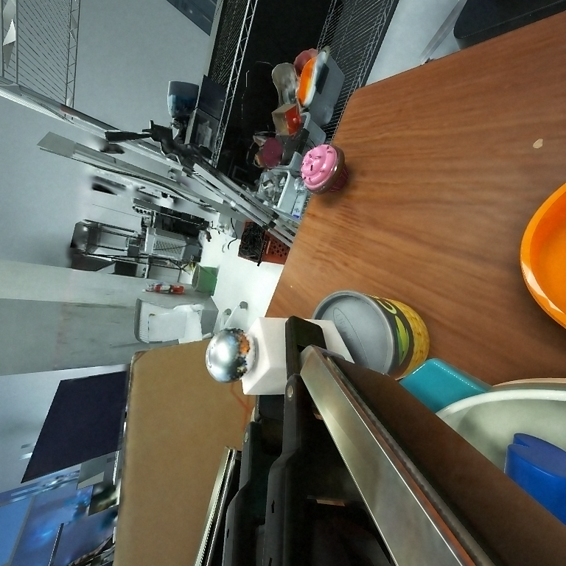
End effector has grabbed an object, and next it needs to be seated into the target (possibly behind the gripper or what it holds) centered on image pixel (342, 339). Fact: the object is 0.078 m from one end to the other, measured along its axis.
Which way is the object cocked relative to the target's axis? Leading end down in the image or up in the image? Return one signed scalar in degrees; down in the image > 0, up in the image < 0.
5.6

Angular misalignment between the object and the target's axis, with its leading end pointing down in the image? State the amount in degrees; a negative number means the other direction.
5.6

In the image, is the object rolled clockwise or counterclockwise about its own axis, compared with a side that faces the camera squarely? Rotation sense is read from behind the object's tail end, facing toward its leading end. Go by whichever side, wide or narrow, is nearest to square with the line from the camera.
counterclockwise

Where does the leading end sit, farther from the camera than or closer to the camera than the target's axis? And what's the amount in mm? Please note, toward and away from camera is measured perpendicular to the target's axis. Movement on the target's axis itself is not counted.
farther, 8.4 mm

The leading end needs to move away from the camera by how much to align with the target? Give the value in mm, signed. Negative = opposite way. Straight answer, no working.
-8.4

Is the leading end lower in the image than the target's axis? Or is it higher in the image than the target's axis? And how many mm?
lower, 10.6 mm

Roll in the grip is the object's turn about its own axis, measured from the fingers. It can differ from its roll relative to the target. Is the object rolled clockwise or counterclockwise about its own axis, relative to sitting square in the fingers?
clockwise

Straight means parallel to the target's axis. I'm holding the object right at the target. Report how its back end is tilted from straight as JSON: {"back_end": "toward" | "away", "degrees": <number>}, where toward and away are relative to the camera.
{"back_end": "away", "degrees": 2.8}
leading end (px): (327,357)
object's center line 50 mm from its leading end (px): (260,355)
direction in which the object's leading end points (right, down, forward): [0.83, 0.21, 0.52]
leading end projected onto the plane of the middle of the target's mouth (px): (335,356)
